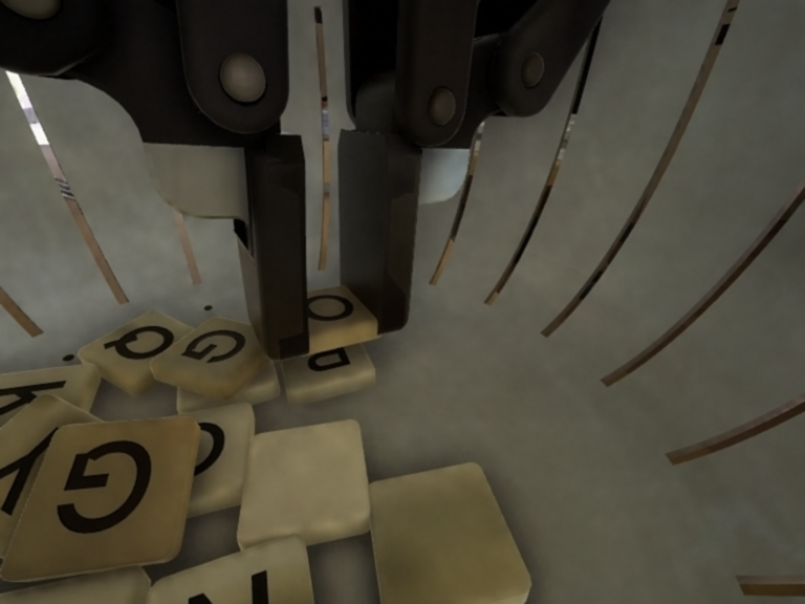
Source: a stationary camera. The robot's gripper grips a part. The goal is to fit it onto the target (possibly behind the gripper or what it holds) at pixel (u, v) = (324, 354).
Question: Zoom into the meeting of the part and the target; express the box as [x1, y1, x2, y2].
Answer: [200, 250, 420, 470]
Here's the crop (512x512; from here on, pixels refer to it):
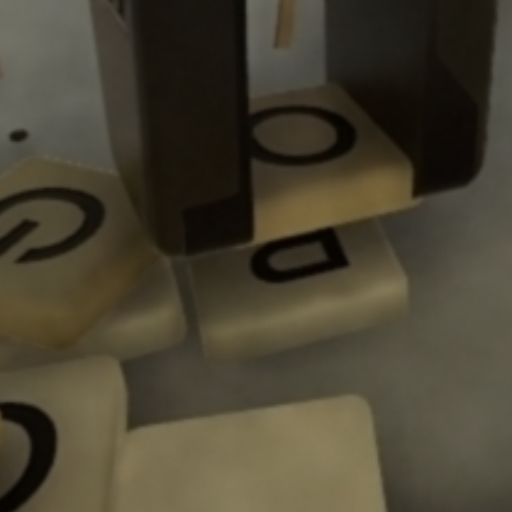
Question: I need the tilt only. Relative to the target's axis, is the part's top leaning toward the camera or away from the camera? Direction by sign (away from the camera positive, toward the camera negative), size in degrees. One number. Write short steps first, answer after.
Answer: If it were straight, the part would be seen about 56° from end-on
It's seen about 59° from end-on
Its top leans 59 - 56 = 3° away from the camera, so its leading end points toward the camera
Final answer: +3
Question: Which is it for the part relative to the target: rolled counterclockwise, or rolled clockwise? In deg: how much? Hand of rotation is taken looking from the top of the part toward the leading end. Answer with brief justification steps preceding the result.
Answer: Across its leading end, its midline runs from [192, 198] to [384, 157]
Matched to the target, that would run from [189, 190] to [389, 164]
So it's rolled about 8° counterclockwise
Final answer: 8° counterclockwise
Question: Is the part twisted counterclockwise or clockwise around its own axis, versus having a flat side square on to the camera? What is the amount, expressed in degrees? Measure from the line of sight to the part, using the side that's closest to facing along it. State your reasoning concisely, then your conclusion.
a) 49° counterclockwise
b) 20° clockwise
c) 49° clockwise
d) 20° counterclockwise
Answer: Across its leading end, its midline runs from [192, 198] to [384, 157]
Square to the camera, that would run from [189, 179] to [393, 174]
So it's rolled about 20° counterclockwise
Final answer: d
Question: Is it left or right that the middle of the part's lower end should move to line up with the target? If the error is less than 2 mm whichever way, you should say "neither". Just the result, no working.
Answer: neither
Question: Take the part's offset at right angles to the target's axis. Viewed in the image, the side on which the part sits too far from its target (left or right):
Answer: Right
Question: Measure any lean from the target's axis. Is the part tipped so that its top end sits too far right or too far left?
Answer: right
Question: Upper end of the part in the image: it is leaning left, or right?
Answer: right
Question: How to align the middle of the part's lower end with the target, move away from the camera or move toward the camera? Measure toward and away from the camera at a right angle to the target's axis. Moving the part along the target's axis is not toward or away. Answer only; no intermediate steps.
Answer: Toward
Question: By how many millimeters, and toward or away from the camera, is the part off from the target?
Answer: 1.1 mm away from the camera.
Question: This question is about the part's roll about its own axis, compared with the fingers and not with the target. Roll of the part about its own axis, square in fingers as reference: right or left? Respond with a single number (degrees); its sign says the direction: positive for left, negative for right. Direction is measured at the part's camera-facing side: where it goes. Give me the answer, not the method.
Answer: -1
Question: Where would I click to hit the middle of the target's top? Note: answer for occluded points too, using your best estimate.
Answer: [288, 243]
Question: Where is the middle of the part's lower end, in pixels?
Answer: [293, 177]
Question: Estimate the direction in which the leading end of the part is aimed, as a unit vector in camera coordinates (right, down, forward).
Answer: [-0.08, 0.88, 0.46]
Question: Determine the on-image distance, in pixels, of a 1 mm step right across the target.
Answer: 10.6
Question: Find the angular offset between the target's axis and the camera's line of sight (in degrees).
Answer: 52
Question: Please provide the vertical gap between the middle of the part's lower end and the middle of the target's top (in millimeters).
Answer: 6.9
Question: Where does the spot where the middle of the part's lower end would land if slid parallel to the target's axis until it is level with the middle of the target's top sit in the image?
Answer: [299, 235]
